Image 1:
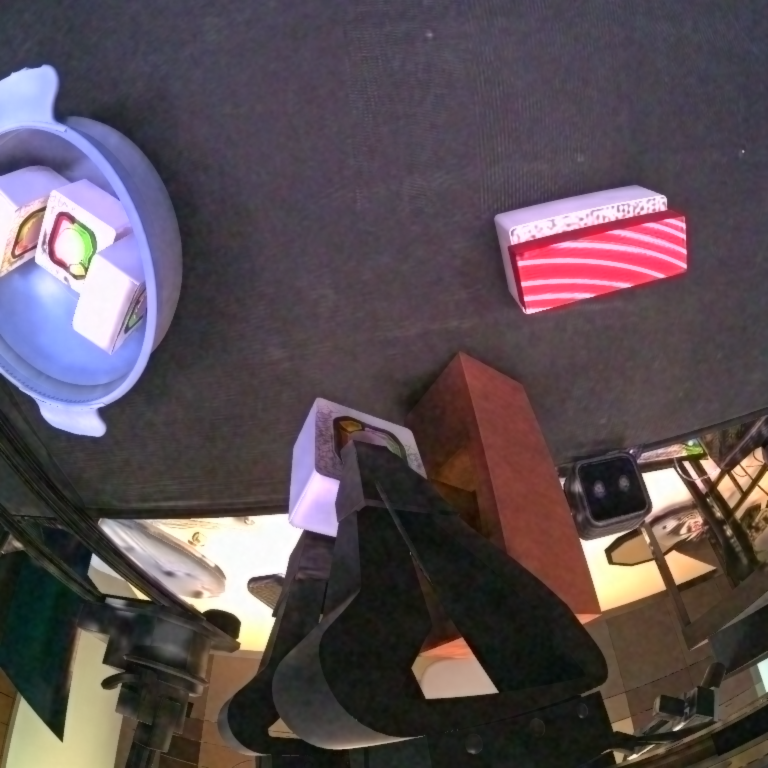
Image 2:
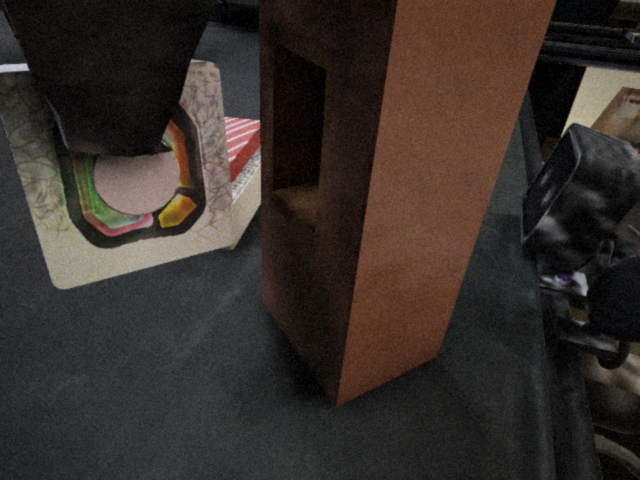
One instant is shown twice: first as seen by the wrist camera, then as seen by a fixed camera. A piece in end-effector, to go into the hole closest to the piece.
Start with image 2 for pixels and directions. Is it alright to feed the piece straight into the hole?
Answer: No. Swing the piece's rear end 2.6 degrees to the far side, pivoting on its leading end. Turn it 12.0 degrees clockwise, as seen from its rear end. Move the piece 1 mm toward the bottom of the picture and 1 mm to the near side. Then slide it straight in.
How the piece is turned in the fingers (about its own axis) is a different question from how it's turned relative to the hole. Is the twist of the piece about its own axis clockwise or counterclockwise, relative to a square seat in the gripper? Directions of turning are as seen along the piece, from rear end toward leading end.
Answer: counterclockwise
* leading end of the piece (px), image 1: [406, 486]
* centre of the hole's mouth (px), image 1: [453, 503]
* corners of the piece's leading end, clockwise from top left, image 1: [411, 429], [436, 505], [400, 550], [384, 472]
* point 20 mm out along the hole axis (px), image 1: [407, 488]
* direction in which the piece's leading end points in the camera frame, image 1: [0.88, 0.34, 0.32]
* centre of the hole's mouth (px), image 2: [295, 141]
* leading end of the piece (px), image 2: [209, 150]
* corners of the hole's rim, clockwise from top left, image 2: [273, 41], [327, 70], [315, 234], [272, 190]
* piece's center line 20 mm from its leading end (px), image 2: [117, 164]
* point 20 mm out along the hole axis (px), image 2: [217, 155]
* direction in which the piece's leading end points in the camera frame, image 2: [0.83, -0.24, 0.49]
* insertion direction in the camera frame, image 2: [0.85, -0.26, 0.45]
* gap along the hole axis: 21 mm
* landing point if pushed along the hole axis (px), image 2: [291, 135]
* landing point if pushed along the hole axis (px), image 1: [456, 503]
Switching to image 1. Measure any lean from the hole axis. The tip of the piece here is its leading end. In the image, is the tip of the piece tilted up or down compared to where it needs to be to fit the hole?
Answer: up
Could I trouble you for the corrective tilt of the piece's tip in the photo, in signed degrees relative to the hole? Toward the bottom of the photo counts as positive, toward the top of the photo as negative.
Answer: +2.9°
